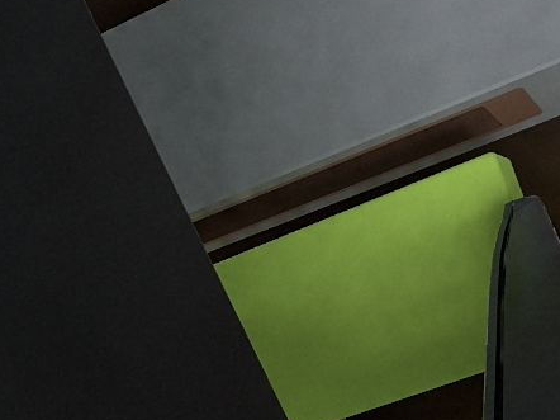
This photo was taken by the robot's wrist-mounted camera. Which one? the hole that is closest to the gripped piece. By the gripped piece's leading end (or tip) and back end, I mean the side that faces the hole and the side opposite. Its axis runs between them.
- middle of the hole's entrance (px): [329, 181]
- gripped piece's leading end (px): [324, 225]
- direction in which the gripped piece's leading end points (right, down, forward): [-0.32, -0.94, 0.12]
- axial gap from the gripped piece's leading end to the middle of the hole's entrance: 10.7 mm
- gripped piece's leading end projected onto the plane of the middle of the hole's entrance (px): [306, 158]

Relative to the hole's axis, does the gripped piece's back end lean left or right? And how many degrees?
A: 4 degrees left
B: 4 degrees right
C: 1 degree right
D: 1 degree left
B

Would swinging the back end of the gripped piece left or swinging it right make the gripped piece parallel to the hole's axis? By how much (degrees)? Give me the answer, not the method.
left, 4 degrees

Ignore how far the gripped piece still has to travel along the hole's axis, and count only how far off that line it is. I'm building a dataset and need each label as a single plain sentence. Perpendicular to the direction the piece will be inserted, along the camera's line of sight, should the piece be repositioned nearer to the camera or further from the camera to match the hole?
It should be repositioned further from the camera.

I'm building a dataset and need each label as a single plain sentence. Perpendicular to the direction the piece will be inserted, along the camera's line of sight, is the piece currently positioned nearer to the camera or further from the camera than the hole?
It is positioned nearer to the camera.

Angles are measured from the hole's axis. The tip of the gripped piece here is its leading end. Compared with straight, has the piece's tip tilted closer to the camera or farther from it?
Closer to the camera.
